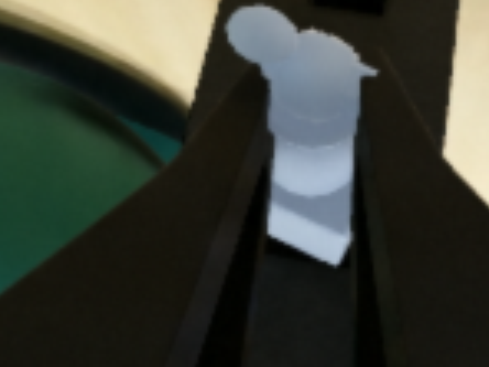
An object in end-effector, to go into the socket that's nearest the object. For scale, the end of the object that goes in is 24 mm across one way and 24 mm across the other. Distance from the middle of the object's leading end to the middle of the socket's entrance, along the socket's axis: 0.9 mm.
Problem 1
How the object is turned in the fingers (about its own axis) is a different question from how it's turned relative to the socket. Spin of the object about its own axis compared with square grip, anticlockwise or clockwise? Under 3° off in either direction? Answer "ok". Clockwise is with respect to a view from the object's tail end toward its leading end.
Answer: clockwise
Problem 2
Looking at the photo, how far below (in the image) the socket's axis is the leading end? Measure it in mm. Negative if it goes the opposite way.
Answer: -2.1
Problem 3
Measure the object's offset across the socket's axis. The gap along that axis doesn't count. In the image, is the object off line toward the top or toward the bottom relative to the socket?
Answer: Toward the top
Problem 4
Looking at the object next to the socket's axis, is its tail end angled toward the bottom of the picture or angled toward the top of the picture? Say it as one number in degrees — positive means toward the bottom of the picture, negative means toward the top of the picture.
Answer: 1
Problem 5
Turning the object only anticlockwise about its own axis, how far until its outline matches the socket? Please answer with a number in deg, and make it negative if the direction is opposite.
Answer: 16
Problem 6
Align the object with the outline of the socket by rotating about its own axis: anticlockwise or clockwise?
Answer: anticlockwise
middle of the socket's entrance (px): (309, 202)
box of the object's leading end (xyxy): [230, 119, 386, 267]
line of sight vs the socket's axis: 14°
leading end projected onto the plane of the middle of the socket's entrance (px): (309, 193)
